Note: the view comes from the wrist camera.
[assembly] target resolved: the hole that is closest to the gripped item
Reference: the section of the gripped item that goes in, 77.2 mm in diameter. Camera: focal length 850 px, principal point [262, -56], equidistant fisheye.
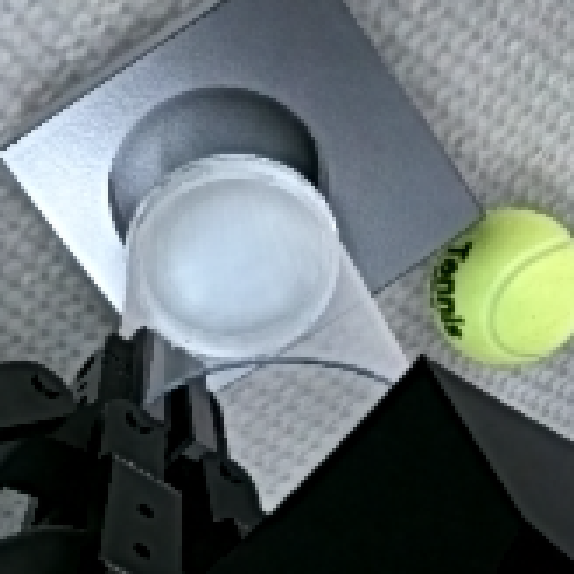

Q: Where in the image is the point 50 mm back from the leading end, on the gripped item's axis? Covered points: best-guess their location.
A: [244, 315]
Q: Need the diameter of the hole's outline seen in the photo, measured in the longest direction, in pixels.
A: 222 px
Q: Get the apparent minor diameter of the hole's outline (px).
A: 208 px
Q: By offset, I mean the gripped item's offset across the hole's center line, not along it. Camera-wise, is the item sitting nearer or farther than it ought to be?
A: farther
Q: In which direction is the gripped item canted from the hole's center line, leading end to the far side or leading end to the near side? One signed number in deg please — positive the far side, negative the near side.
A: -1
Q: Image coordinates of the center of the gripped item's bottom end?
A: [232, 254]
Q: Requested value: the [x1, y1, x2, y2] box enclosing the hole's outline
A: [109, 86, 330, 294]
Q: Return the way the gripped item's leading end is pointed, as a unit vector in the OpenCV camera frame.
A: [-0.10, -0.04, 0.99]
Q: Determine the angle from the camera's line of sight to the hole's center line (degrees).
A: 18°
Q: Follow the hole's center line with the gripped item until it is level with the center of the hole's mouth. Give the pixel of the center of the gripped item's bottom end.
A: [232, 253]
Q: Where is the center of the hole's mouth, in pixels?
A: [219, 194]
